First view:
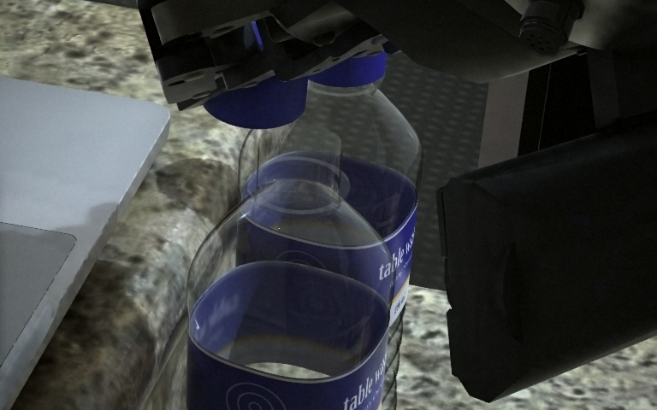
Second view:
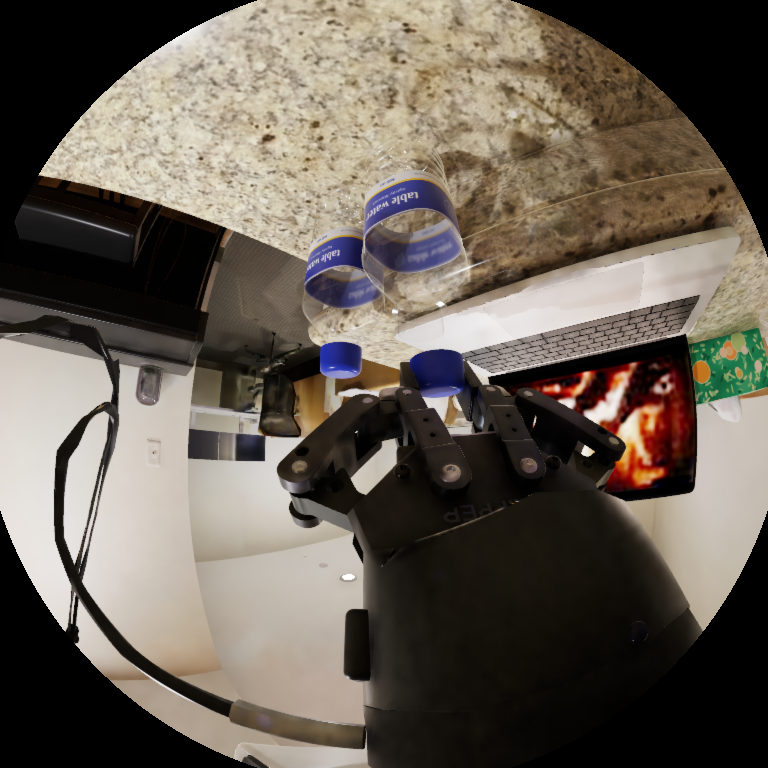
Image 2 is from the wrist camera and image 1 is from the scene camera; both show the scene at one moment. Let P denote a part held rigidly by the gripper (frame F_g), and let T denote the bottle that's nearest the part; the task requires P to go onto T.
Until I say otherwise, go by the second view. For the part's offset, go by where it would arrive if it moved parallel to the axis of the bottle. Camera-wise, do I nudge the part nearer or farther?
nearer
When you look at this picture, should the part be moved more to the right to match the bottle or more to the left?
left
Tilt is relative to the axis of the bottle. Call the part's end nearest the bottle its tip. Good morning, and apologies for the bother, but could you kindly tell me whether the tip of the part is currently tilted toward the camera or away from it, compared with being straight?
Away
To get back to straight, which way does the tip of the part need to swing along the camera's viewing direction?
Toward the camera
